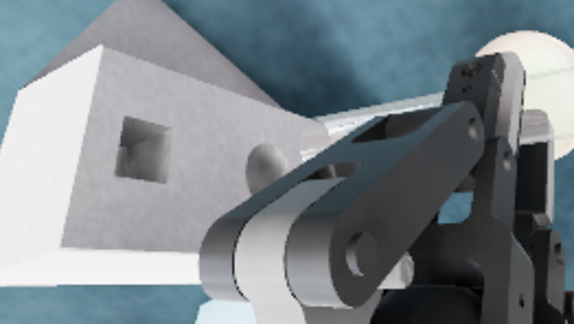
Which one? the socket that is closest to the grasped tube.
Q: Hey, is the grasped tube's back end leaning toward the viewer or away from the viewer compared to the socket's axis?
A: toward
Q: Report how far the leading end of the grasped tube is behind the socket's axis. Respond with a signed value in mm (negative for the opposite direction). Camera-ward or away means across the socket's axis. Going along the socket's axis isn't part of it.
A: 12.8
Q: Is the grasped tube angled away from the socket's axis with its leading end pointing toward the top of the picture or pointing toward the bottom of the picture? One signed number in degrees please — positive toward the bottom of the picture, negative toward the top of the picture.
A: -8
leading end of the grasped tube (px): [316, 144]
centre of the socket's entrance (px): [269, 175]
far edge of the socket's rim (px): [289, 168]
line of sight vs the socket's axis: 49°
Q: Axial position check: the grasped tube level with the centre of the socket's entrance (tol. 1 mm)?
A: no
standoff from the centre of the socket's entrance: 14.1 mm
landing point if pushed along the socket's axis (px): [287, 155]
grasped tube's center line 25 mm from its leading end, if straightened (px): [370, 124]
